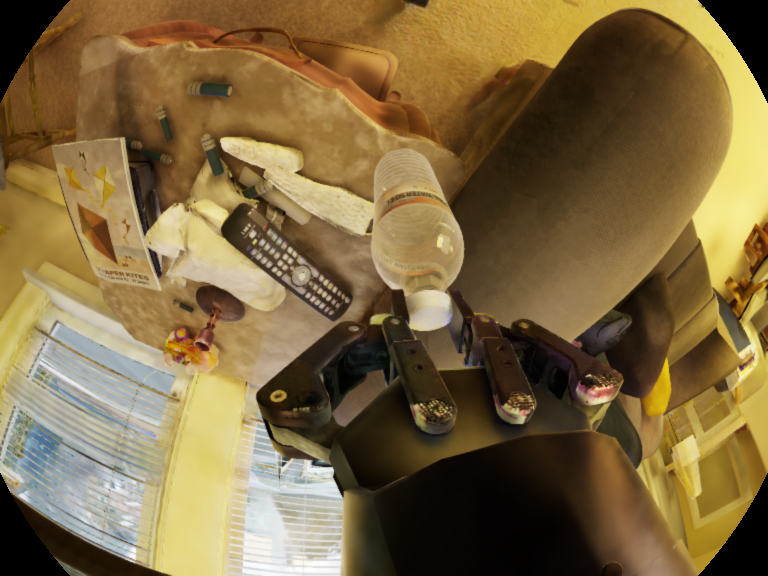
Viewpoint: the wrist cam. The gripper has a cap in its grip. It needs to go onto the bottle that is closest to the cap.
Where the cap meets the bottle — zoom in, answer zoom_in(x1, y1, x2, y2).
zoom_in(370, 250, 470, 350)
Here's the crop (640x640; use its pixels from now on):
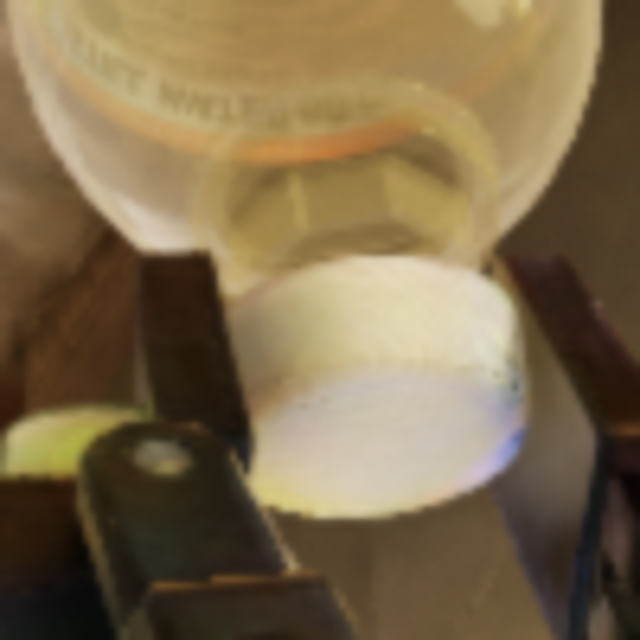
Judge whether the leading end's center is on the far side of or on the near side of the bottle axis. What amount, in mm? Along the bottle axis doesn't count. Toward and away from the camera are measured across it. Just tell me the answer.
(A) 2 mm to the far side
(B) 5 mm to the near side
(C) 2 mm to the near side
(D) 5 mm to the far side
A
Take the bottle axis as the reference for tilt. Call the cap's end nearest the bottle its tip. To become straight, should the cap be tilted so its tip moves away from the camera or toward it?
It should be tilted so its tip moves away from the camera.
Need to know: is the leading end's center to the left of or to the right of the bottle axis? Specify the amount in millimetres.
1 mm left
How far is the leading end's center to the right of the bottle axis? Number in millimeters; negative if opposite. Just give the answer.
-1
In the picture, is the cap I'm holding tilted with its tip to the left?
No
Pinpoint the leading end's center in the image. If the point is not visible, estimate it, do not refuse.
x=361, y=344
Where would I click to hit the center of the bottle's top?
x=361, y=303
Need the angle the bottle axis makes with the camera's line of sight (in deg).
47
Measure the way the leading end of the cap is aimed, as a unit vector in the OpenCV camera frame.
[-0.02, -0.82, 0.57]
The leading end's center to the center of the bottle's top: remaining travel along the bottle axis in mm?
4 mm
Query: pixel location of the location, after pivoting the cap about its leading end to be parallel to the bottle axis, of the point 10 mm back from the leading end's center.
x=375, y=429
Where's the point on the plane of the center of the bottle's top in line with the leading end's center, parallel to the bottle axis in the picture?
x=357, y=315
